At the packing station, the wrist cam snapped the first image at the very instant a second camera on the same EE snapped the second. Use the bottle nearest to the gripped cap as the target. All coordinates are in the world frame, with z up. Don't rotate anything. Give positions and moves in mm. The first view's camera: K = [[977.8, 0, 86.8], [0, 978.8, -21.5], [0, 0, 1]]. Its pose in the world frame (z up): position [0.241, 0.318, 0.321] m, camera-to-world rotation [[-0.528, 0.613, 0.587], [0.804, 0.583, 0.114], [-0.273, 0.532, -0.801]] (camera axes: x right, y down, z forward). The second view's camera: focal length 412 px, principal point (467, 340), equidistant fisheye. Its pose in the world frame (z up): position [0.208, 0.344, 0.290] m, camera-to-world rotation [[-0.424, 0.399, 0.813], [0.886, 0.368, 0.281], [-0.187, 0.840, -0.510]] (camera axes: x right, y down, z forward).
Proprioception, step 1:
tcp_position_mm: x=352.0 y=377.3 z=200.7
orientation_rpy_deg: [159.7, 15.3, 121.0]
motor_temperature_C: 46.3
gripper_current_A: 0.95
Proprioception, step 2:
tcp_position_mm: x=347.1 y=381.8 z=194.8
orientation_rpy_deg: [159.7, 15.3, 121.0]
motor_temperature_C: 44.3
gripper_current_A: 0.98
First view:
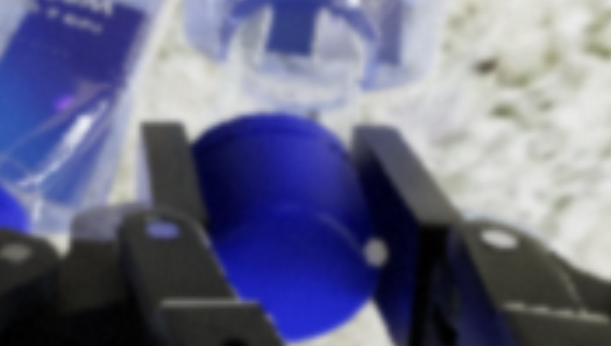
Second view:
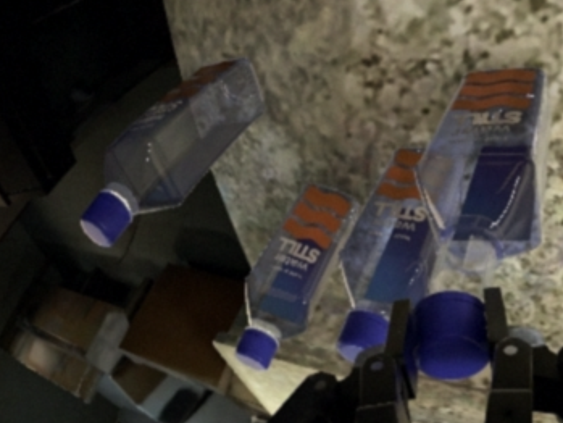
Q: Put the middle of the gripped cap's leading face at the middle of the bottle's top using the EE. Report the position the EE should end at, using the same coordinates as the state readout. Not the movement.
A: x=342.7 y=381.5 z=181.9

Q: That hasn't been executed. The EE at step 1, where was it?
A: x=352.0 y=377.3 z=200.7

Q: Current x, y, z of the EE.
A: x=347.1 y=381.8 z=194.8

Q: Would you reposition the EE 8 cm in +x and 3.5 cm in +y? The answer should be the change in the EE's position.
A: x=80.0 y=35.0 z=0.0
